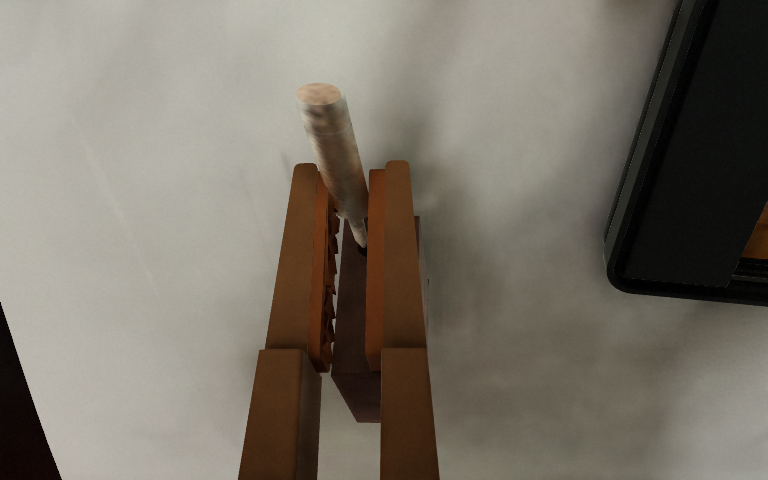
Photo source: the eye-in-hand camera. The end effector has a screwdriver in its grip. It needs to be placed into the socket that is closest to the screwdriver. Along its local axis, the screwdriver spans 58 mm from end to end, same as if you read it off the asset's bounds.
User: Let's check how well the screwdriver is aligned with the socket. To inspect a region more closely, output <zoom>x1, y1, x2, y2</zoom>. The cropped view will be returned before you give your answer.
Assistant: <zoom>250, 140, 430, 320</zoom>
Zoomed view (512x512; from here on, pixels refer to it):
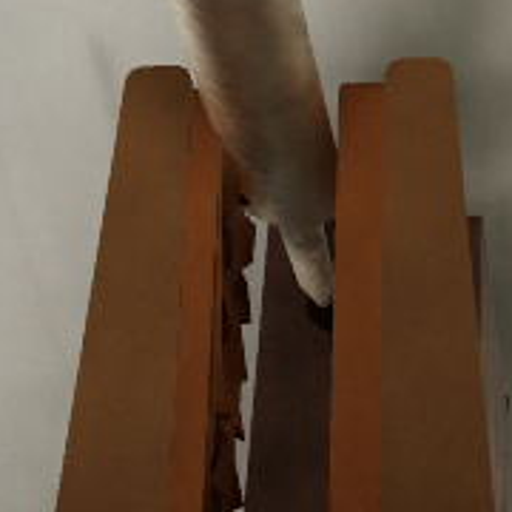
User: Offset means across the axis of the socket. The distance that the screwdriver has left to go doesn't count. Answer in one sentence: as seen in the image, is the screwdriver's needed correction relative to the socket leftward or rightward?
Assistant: Its needed correction is rightward.
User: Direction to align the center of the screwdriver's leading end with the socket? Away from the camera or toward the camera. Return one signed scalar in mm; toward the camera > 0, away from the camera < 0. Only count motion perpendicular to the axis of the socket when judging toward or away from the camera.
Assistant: -3.4
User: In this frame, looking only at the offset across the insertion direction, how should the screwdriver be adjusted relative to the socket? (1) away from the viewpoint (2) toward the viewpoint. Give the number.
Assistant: 1
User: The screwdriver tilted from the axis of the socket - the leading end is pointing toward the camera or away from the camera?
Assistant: away
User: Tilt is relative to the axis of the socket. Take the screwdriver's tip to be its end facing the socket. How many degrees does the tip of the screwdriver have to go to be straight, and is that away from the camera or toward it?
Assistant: 6°, toward the camera
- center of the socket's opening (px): x=350, y=309
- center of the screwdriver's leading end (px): x=323, y=302
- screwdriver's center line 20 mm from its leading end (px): x=290, y=190
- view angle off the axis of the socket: 29°
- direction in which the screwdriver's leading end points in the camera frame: [0.09, 0.39, 0.92]
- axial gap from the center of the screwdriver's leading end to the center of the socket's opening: 8.4 mm
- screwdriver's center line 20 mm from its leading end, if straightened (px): x=284, y=166
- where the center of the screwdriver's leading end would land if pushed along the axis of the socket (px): x=337, y=351
